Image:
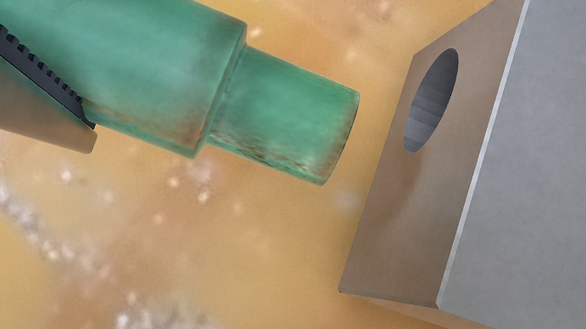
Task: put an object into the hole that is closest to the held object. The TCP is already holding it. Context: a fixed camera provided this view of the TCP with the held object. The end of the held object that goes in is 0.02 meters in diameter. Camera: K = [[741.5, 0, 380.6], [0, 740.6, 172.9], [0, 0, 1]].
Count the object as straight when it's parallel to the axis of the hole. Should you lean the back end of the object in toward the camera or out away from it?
toward

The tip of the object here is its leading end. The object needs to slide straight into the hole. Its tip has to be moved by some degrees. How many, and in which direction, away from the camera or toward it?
4.0 degrees, away from the camera.

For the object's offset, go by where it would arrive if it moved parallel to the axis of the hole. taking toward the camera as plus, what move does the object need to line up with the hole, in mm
-8.7 mm

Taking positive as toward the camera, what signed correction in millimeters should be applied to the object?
-8.7 mm

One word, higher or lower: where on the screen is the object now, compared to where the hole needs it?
lower

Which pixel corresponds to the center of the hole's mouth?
(429, 100)

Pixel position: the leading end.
(340, 139)

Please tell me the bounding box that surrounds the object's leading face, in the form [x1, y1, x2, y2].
[321, 91, 361, 188]

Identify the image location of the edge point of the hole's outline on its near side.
(447, 105)

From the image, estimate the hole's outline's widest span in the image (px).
114

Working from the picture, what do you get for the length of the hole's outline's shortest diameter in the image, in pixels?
34

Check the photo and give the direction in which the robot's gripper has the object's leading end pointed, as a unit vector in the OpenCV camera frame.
[0.91, 0.35, 0.21]

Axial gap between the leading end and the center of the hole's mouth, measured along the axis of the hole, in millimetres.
16.2 mm

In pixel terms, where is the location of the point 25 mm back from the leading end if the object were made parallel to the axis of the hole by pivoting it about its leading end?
(216, 90)

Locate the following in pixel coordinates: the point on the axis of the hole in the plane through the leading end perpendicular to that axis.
(359, 70)

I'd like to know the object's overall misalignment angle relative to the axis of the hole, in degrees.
4.1
